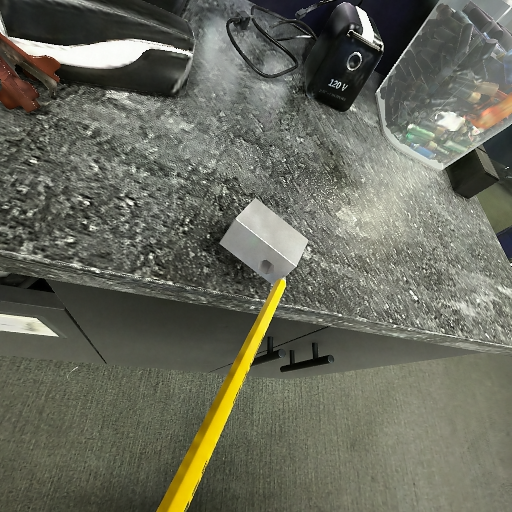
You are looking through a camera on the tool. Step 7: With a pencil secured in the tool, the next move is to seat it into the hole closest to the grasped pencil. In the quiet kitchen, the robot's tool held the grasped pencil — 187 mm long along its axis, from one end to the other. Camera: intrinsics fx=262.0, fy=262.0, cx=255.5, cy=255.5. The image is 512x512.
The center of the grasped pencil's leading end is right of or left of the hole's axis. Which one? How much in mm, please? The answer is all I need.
right, 14.9 mm
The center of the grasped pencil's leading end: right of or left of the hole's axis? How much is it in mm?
right, 14.9 mm
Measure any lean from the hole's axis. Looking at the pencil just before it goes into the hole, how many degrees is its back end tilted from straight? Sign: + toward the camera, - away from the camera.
+10°
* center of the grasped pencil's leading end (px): [284, 276]
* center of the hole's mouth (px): [266, 267]
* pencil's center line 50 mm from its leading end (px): [263, 319]
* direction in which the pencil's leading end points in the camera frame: [0.32, -0.41, 0.85]
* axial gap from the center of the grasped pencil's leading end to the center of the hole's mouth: 2.0 mm
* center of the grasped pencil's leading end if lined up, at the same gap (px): [265, 268]
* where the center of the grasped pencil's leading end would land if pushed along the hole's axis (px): [285, 274]
